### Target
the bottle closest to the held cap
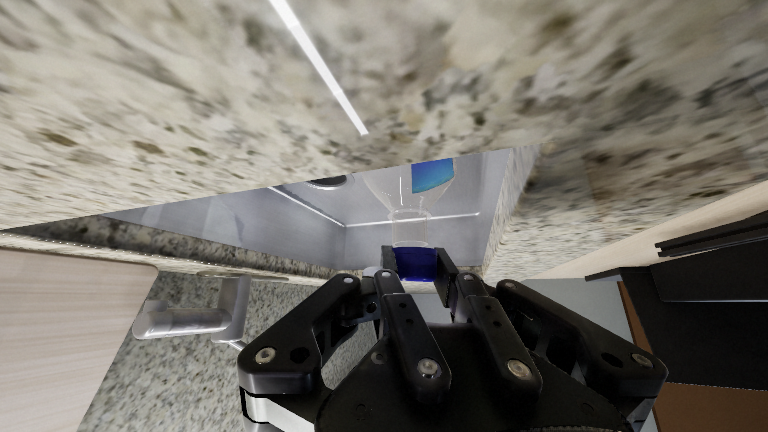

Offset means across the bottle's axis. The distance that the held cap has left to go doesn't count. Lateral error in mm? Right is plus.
2.2 mm

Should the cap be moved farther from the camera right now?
Yes

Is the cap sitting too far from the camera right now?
No

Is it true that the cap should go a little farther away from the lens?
Yes

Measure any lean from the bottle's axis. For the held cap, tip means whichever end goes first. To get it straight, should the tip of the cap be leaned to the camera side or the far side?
Lean it 4° to the far side.

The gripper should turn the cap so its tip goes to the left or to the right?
So the tip goes to the left.

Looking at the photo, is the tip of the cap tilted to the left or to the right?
To the right.
